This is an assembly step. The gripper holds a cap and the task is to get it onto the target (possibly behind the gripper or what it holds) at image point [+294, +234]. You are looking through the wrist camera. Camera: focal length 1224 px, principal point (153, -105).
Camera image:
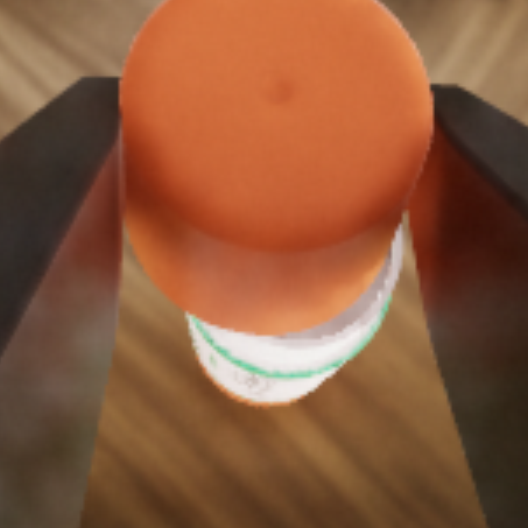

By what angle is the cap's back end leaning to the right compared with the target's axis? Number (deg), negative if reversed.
2
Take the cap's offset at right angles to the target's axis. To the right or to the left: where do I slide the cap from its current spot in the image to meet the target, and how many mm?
To the right, 4 mm
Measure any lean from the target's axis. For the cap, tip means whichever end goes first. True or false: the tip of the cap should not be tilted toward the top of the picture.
False
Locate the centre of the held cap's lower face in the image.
(258, 198)
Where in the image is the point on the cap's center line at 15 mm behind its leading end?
(269, 131)
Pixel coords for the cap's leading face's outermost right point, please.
(393, 199)
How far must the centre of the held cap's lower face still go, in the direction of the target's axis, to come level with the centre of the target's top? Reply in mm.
Unclear from nearly end-on: probably 2 to 17 mm. A side view would settle it.
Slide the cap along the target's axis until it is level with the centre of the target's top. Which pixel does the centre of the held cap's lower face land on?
(254, 225)
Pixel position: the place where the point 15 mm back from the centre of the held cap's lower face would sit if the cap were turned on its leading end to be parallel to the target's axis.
(263, 163)
